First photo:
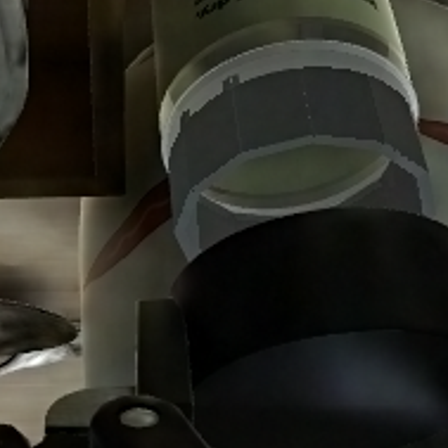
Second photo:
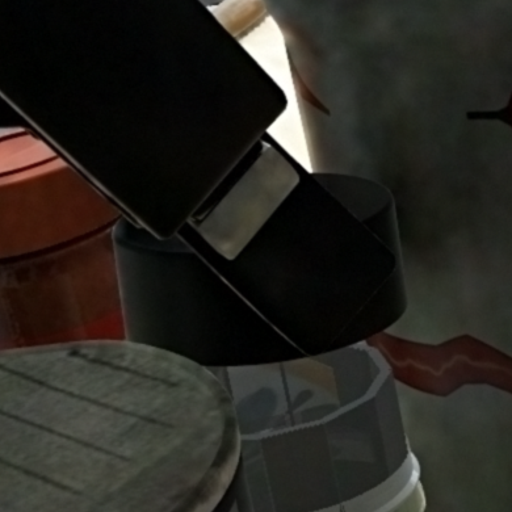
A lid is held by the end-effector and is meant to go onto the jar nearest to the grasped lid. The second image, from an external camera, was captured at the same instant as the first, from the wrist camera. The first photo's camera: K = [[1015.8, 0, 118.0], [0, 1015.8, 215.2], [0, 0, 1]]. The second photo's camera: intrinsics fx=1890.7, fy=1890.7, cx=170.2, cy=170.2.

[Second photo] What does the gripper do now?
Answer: Swing the lid's back end 4° left, pivoting on its leading end. Shift the lid 2.1 mm left and 1.4 mm toward the camera. Then slide it straight on.
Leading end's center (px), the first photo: (317, 292)
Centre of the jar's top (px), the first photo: (305, 224)
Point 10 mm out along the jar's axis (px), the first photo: (313, 272)
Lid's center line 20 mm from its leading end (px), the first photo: (337, 405)
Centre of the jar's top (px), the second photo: (268, 385)
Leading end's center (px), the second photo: (266, 316)
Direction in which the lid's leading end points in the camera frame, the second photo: [0.15, 0.96, 0.24]
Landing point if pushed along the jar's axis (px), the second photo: (279, 379)
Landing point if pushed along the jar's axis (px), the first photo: (307, 233)
